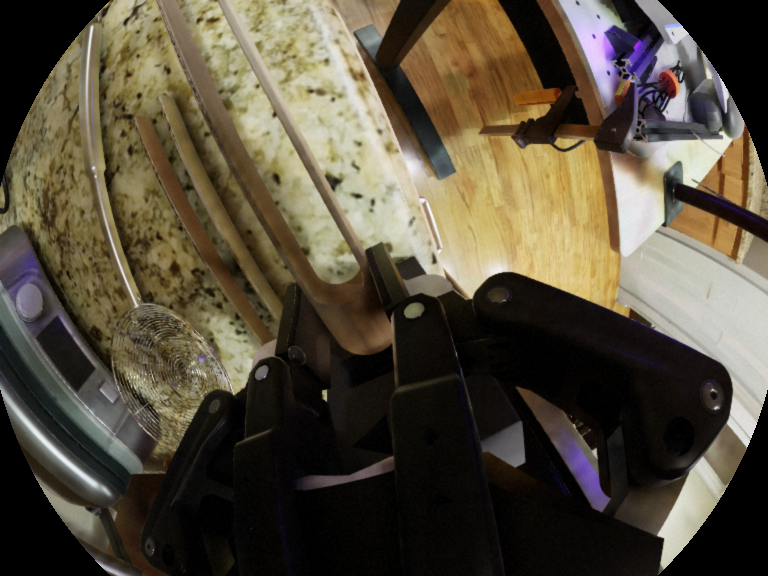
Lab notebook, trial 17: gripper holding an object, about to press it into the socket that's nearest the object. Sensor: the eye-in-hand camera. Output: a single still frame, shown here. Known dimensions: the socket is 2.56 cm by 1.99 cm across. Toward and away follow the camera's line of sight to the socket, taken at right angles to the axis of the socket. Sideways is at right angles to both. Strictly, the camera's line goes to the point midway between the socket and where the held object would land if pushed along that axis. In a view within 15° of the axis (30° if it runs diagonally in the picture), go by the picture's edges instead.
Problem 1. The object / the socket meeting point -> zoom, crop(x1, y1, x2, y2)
crop(190, 120, 490, 420)
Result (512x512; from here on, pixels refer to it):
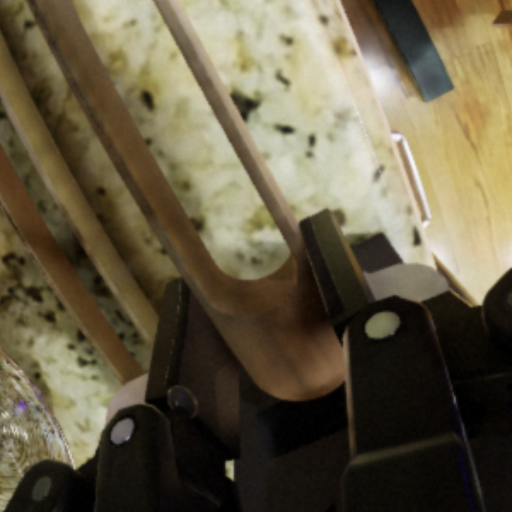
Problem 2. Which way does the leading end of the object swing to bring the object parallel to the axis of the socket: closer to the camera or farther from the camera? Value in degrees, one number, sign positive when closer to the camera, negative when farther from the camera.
-1
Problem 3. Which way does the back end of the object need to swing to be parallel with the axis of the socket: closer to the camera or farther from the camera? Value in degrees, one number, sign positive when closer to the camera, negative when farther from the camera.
1
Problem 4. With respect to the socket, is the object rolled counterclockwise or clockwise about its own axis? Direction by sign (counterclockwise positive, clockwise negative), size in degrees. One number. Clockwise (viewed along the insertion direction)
-1
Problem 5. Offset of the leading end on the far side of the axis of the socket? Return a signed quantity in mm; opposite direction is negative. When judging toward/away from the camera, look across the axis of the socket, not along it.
1.0
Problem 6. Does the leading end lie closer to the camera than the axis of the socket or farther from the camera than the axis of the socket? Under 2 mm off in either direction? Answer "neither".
neither
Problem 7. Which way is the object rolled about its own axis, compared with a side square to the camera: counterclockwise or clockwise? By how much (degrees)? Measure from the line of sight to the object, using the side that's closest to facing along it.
Clockwise, 13°
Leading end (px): (319, 373)
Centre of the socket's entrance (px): (299, 418)
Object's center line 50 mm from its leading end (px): (216, 202)
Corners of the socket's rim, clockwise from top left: (256, 412), (338, 375), (351, 425), (258, 464)
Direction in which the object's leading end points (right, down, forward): [0.42, 0.79, 0.45]
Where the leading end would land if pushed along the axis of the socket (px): (332, 393)
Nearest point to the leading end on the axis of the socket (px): (285, 400)
